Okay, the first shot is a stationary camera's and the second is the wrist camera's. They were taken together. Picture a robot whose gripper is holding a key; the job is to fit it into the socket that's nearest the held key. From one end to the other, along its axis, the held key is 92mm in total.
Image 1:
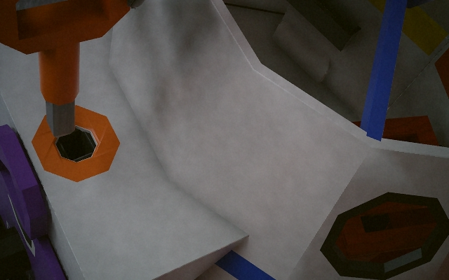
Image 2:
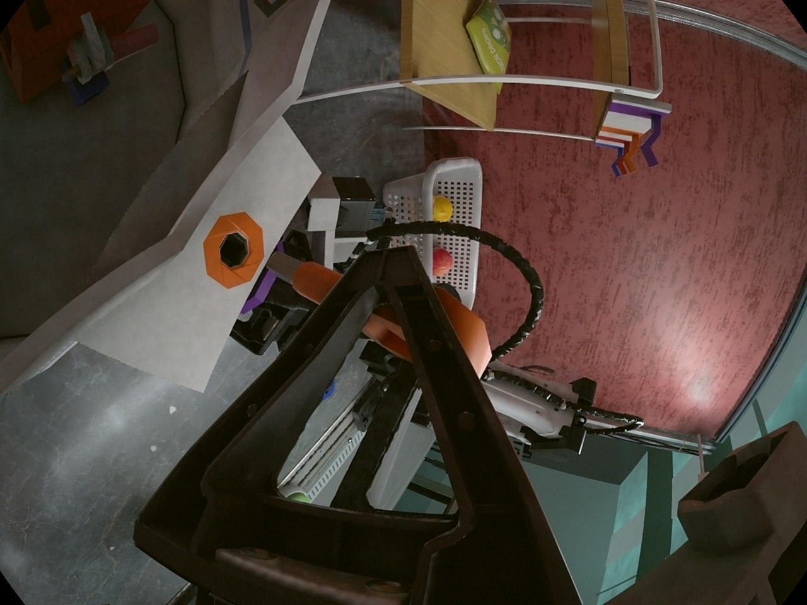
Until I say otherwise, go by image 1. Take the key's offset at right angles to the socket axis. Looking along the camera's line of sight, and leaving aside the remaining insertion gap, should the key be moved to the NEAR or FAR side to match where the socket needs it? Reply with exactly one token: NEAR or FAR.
FAR
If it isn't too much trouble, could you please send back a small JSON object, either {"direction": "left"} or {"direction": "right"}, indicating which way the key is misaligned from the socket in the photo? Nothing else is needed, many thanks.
{"direction": "left"}
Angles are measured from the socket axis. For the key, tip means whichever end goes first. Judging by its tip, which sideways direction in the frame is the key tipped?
Right
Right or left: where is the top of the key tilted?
left
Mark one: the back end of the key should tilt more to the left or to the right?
right
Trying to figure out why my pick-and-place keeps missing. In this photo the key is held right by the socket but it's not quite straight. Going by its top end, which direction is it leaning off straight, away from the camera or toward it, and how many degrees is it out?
Away from the camera, 9°
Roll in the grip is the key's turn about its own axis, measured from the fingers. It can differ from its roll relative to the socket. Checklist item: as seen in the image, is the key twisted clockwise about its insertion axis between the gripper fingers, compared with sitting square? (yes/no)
No
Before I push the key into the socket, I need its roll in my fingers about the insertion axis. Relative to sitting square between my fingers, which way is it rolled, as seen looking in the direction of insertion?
Counterclockwise
